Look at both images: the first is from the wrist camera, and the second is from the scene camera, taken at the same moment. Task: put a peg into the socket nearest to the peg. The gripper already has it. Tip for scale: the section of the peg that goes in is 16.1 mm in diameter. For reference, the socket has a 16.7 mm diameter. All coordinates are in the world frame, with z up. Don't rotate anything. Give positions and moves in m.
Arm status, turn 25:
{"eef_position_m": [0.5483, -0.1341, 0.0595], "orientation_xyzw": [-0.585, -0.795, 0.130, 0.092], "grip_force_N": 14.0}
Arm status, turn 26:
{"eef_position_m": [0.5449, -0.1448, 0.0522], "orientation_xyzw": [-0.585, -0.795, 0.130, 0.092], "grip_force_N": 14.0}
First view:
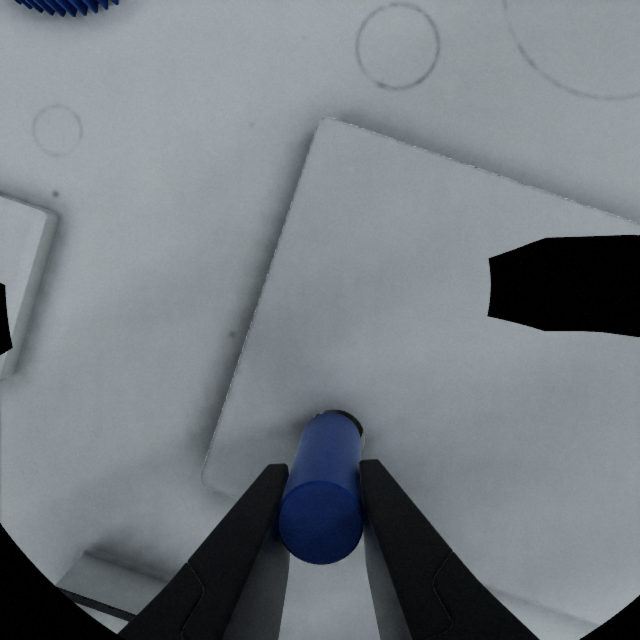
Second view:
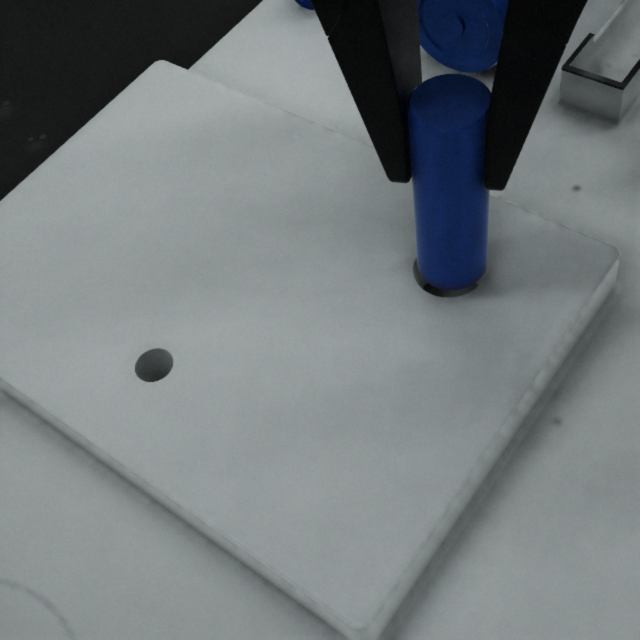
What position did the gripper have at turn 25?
[0.5483, -0.1341, 0.0595]
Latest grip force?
14.0 N
